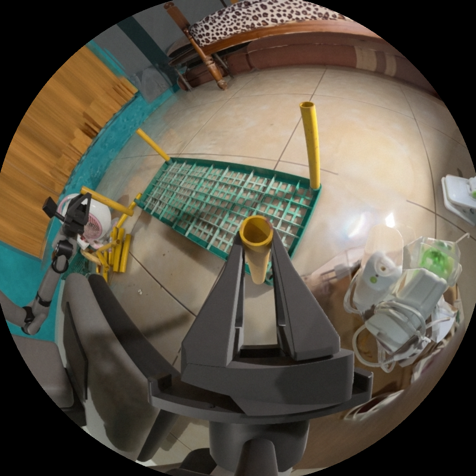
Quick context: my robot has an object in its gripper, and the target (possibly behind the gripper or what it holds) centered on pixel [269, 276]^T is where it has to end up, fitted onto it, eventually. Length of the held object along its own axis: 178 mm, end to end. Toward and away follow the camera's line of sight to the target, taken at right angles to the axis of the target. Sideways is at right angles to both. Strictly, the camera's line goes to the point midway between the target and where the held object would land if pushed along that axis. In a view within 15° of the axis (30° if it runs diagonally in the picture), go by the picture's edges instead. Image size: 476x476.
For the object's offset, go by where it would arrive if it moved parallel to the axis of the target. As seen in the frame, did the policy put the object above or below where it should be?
Below
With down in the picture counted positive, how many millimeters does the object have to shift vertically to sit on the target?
-10 mm
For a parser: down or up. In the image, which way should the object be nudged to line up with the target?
up
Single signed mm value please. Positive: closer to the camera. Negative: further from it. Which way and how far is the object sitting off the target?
-13
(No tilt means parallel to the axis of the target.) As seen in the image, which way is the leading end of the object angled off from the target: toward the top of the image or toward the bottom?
bottom
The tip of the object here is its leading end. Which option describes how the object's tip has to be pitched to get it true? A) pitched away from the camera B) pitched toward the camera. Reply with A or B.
B
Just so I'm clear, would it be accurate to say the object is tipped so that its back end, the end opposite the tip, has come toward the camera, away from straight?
Yes
